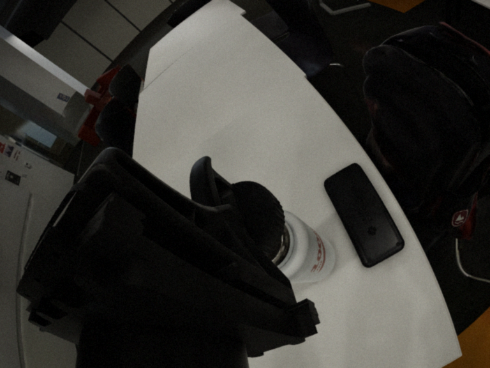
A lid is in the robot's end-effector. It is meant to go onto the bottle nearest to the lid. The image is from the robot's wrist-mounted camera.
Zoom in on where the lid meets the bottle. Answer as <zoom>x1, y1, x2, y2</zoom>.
<zoom>130, 110, 330, 310</zoom>
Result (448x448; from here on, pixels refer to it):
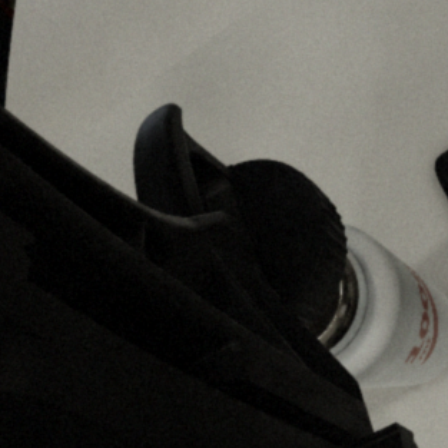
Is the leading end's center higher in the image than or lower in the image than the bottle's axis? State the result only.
higher
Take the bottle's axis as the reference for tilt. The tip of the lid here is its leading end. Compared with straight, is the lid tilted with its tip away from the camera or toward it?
It's tilted with its tip toward the camera.
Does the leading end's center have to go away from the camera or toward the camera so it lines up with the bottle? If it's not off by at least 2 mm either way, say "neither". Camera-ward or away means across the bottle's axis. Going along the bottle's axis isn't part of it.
away
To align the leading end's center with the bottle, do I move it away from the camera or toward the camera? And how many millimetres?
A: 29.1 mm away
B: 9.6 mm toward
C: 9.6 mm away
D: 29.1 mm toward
C
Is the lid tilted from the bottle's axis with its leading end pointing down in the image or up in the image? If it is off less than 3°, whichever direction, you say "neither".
down
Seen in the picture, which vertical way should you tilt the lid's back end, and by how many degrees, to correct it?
Down, 4°
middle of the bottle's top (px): (284, 292)
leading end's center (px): (267, 260)
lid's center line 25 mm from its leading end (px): (232, 239)
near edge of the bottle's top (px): (339, 313)
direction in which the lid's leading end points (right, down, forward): [0.52, 0.43, 0.74]
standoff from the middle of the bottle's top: 39.0 mm
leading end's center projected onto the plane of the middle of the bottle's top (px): (309, 278)
